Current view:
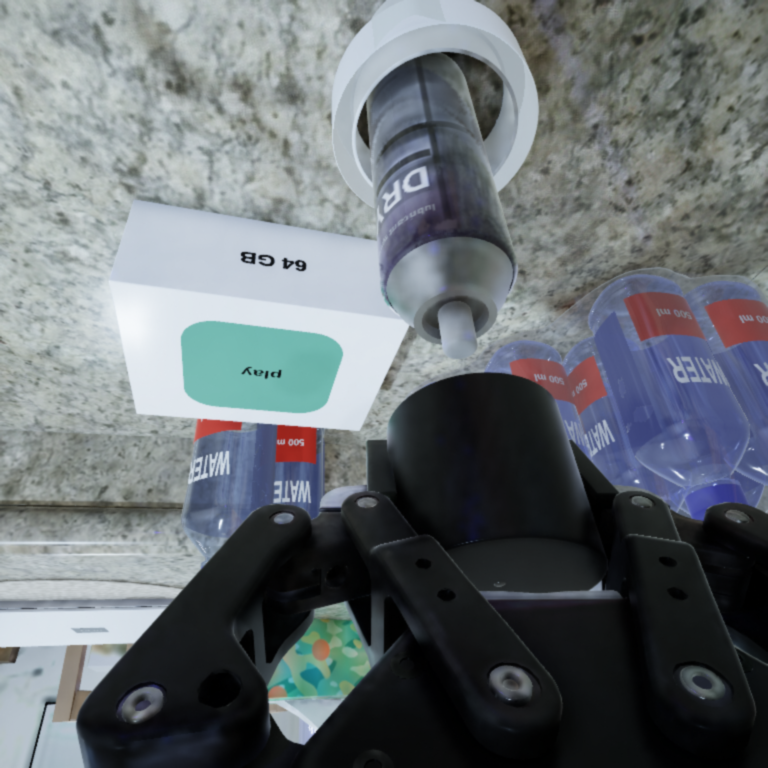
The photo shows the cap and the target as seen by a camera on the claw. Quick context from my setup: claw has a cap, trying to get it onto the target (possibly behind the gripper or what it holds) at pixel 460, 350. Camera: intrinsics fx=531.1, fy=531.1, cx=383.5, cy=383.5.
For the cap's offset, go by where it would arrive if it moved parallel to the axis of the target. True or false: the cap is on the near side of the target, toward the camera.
True
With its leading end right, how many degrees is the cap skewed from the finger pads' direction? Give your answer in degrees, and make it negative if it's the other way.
-1
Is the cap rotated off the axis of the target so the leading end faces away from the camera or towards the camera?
away
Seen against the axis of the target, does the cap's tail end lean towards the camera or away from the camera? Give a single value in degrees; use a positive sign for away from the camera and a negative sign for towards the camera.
-8
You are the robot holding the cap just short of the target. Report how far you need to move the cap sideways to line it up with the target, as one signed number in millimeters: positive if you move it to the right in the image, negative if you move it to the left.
+0.9 mm
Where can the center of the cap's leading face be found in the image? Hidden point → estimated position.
(471, 429)
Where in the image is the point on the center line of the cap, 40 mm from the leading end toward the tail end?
(495, 558)
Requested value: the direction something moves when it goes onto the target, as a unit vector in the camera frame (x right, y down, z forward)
[-0.06, -0.83, 0.55]
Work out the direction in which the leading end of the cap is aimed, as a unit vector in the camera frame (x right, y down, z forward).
[-0.04, -0.75, 0.66]
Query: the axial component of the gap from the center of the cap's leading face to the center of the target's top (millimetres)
33.2 mm
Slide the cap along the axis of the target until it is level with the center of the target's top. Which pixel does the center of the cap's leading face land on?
(456, 342)
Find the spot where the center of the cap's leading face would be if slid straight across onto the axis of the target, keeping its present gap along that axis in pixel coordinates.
(476, 436)
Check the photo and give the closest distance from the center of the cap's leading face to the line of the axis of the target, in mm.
5.0 mm
